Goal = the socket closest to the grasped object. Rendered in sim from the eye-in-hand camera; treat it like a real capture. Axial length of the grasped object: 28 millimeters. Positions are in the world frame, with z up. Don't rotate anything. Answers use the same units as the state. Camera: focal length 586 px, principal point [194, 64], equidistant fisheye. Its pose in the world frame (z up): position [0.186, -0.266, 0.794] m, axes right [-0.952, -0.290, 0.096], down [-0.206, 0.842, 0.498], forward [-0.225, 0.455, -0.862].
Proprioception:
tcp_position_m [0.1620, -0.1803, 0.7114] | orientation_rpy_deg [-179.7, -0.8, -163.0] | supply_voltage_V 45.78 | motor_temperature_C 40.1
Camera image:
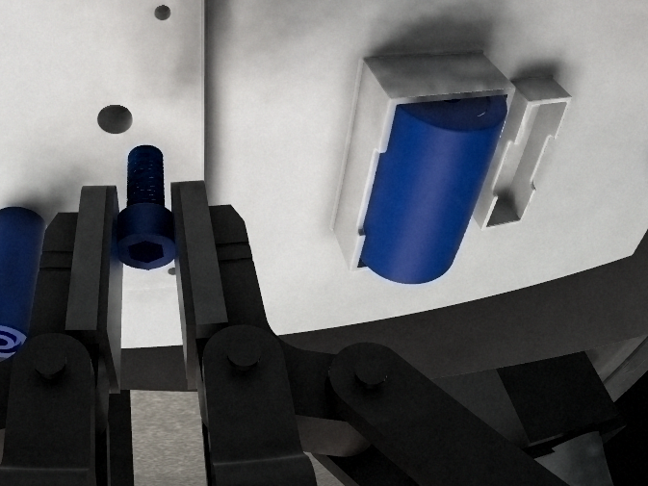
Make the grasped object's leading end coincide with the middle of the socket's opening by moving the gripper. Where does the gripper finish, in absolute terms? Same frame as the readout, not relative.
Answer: [0.1690, -0.1784, 0.6963]
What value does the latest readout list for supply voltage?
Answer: 45.78 V
